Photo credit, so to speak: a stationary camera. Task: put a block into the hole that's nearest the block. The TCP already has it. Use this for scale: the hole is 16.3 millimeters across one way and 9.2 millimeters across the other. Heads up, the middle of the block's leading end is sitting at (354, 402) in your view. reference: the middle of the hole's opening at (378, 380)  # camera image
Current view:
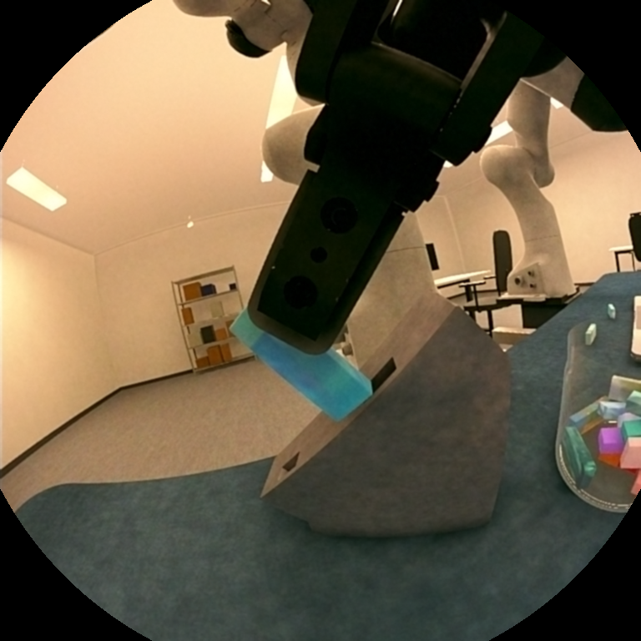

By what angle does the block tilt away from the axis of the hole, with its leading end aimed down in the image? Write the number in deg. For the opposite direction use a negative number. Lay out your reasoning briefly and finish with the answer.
Leading end at (354, 402)
30 mm back along its center line: (278, 336)
If it were straight, that would be at (271, 346)
The difference has a component of 12.2 px up in the image
At about 3.52 px/mm, that's 12.2 / 3.52 = 3.5 mm
Its rear end leans asin(3.5 / 30) = 7° that way, so its leading end points down in the image
Answer: +7
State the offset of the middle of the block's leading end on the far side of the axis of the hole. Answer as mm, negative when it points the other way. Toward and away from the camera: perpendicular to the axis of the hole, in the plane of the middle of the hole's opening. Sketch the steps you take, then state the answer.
Leading end at (354, 402), hole at (378, 380)
Gap along the axis ≈ 4.2 mm
Pushed straight in, it lands at (365, 409)
Its miss has a component of 5.6 px toward the camera
Scale that way ≈ 1.22 px/mm
Offset = 5.6 / 1.22 = 4.6 mm
Answer: -4.6
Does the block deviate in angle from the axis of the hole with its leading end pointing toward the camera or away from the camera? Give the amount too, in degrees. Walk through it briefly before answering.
If it were straight, the block would be seen about 69° from end-on
It's seen about 66° from end-on
Its rear end leans 69 - 66 = 3° toward the camera, so its leading end points away from the camera
Answer: Away, 3 deg
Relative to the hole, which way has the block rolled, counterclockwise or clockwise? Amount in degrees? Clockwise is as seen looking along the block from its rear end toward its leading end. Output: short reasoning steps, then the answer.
Across its leading end, its midline runs from (338, 415) to (372, 387)
Matched to the hole, that would run from (338, 415) to (372, 388)
So it's rolled about 1° counterclockwise
Answer: Counterclockwise, 1 deg
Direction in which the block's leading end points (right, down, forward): [0.74, 0.67, 0.10]
